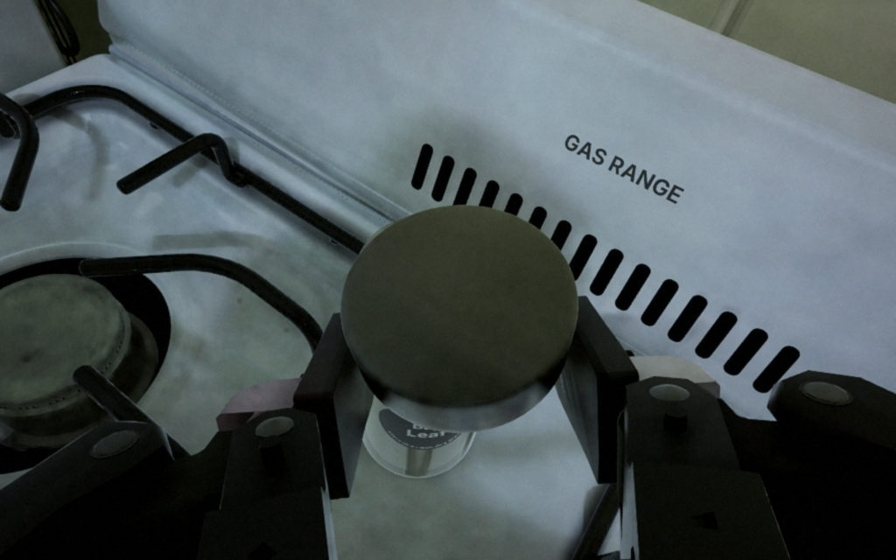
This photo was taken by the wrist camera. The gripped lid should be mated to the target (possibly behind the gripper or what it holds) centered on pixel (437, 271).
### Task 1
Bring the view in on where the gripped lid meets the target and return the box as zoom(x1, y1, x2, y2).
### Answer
zoom(230, 90, 700, 560)
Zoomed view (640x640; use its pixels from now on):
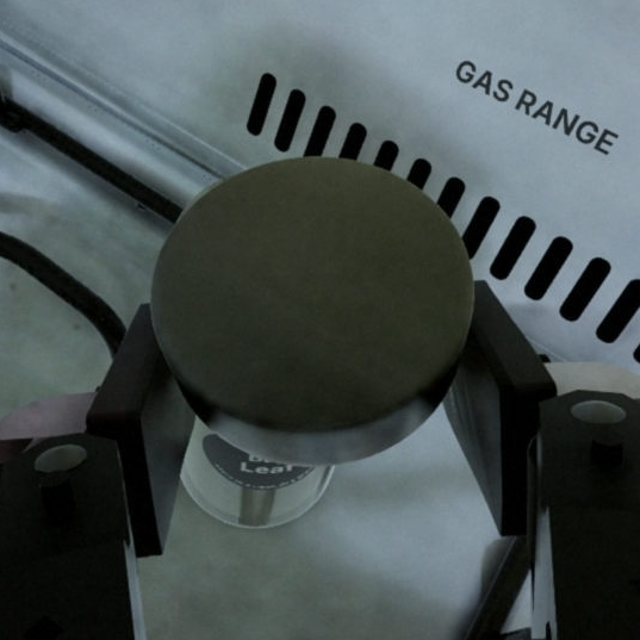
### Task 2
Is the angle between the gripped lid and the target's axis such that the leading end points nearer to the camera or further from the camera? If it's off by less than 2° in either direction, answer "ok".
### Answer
Further
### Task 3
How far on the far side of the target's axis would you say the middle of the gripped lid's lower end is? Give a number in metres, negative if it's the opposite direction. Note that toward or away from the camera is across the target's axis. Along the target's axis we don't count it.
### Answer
-0.018
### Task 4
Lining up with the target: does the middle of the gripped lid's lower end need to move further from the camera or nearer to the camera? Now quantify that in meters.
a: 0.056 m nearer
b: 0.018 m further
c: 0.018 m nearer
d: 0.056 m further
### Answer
b
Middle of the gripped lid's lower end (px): [314, 325]
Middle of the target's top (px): [282, 247]
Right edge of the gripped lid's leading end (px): [462, 339]
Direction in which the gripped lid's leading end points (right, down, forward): [0.06, 0.56, 0.83]
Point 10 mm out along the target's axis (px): [287, 208]
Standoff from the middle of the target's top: 0.005 m
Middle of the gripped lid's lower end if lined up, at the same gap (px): [285, 227]
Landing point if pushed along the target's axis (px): [310, 343]
